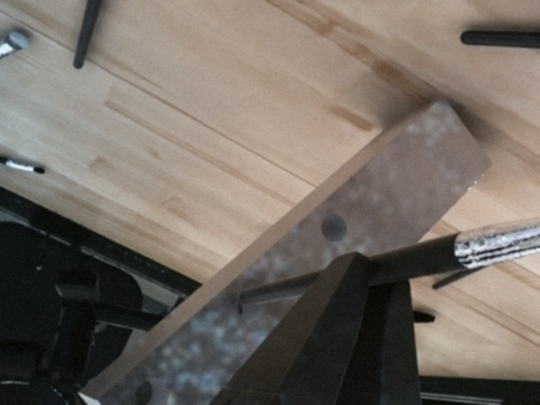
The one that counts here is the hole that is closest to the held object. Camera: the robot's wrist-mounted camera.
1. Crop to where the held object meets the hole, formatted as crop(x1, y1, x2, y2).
crop(200, 250, 300, 350)
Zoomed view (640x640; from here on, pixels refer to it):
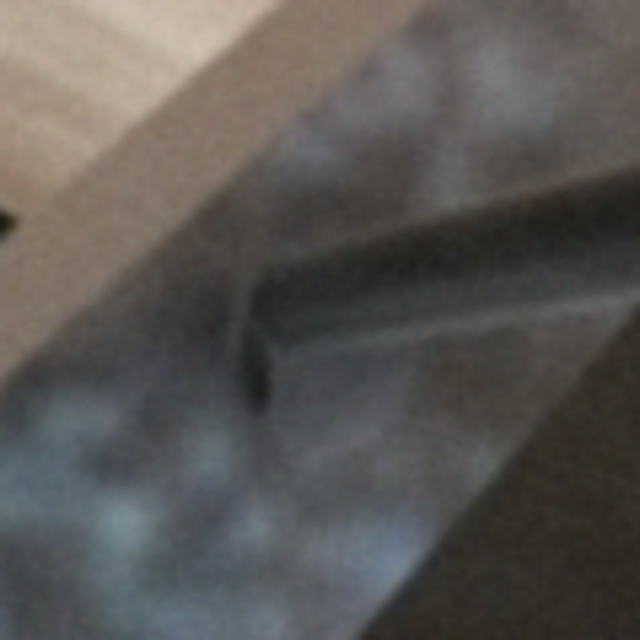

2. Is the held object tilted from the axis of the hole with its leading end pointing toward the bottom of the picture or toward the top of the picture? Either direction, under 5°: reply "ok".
ok

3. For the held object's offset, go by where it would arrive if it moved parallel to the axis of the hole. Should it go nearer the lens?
No

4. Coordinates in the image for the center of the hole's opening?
(324, 349)

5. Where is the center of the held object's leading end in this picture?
(279, 307)

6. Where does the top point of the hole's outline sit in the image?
(304, 248)

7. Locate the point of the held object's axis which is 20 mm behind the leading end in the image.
(436, 272)

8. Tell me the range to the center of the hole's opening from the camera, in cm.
20.4 cm

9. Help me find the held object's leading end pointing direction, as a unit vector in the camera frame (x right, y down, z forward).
[-0.39, 0.21, 0.90]

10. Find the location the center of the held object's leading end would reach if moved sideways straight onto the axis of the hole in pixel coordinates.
(332, 348)

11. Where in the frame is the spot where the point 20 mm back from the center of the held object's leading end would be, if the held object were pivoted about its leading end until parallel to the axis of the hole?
(437, 271)

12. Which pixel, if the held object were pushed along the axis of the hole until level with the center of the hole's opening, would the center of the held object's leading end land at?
(272, 308)
